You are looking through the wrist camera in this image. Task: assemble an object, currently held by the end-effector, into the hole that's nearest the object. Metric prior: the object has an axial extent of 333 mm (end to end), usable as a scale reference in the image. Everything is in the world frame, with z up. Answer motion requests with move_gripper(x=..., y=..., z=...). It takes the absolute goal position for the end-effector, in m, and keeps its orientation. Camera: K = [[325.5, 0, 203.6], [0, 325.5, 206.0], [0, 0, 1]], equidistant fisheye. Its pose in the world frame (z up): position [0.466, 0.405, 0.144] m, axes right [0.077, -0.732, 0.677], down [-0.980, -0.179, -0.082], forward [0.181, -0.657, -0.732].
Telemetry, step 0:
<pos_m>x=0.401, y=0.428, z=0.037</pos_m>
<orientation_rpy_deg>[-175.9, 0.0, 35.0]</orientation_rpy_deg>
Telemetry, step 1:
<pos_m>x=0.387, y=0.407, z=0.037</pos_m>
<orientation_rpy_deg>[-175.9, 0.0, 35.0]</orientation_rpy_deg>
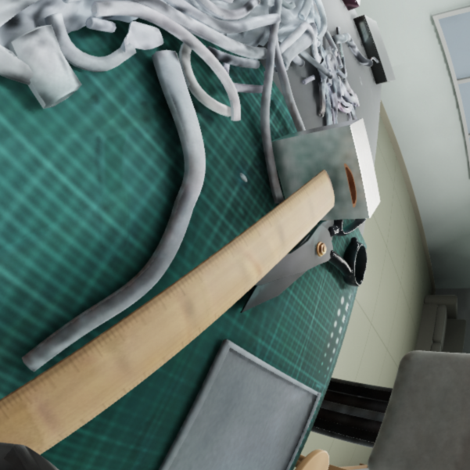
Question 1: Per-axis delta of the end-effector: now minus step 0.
x=-0.014, y=-0.021, z=0.000
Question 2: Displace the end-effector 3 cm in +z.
move_gripper(x=0.387, y=0.407, z=0.067)
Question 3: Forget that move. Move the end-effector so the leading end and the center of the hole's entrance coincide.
move_gripper(x=0.392, y=0.388, z=0.045)
